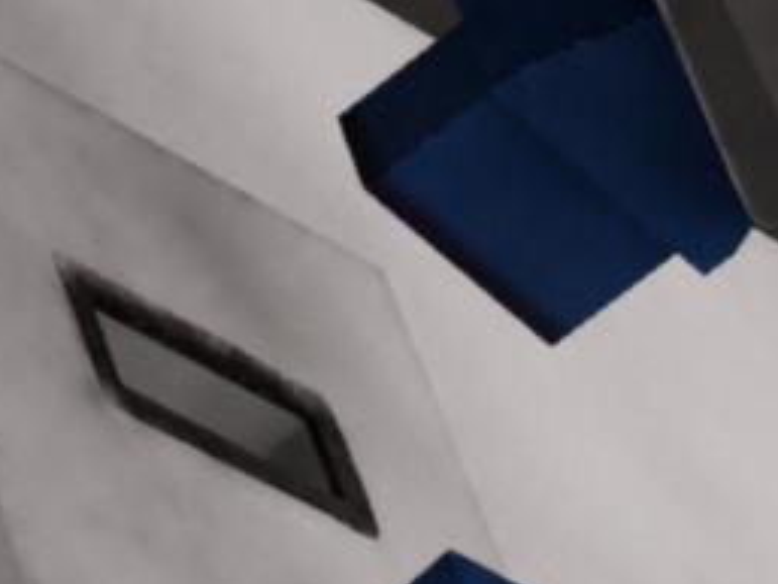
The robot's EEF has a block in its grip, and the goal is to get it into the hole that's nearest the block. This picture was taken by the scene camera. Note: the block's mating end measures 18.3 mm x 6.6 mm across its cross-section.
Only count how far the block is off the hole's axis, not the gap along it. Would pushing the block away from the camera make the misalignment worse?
Yes
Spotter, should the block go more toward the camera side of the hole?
Yes
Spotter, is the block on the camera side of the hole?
No
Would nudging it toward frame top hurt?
No
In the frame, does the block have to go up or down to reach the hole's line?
It has to go up in the frame.
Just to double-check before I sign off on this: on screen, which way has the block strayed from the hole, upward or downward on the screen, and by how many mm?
Downward, 1.6 mm
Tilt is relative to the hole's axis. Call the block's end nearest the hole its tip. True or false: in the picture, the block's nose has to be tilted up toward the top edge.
False
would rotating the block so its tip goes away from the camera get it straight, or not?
yes
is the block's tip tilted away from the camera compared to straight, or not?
no
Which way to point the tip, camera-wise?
Away from the camera.
